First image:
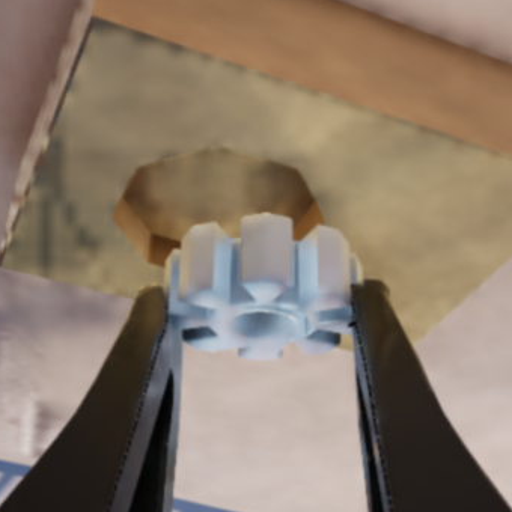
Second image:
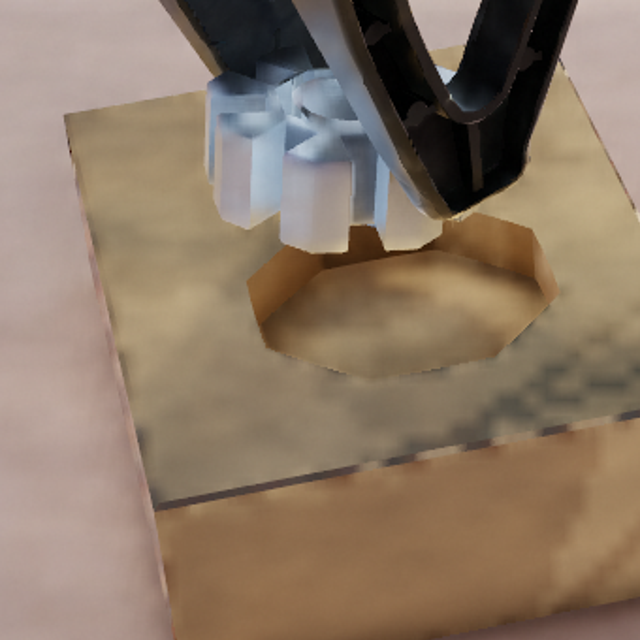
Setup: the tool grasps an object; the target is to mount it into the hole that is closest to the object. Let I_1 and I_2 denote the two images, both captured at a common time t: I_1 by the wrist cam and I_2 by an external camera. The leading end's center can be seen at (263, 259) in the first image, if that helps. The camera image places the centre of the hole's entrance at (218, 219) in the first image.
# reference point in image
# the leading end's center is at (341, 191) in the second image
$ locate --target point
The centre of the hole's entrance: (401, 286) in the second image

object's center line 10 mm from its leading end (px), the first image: (263, 314)
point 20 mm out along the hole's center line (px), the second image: (386, 141)
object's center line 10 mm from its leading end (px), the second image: (345, 114)
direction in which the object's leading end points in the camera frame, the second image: [-0.08, 0.85, 0.53]
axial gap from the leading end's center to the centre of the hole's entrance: 10 mm
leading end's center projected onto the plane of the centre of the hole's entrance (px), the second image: (350, 265)
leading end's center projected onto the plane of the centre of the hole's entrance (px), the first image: (263, 212)

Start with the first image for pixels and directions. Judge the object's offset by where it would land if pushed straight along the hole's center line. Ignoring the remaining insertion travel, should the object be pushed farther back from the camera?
Yes.

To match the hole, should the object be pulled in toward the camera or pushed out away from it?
Pushed out

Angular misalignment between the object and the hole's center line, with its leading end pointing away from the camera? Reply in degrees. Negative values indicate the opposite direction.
-9.7

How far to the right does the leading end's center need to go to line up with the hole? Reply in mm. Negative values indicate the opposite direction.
-8

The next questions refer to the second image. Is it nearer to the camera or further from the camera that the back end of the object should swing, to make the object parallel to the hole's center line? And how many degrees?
nearer, 4.2 deg

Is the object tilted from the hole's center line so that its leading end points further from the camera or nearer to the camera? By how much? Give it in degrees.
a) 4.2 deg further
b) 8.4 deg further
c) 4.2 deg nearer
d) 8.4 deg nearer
c
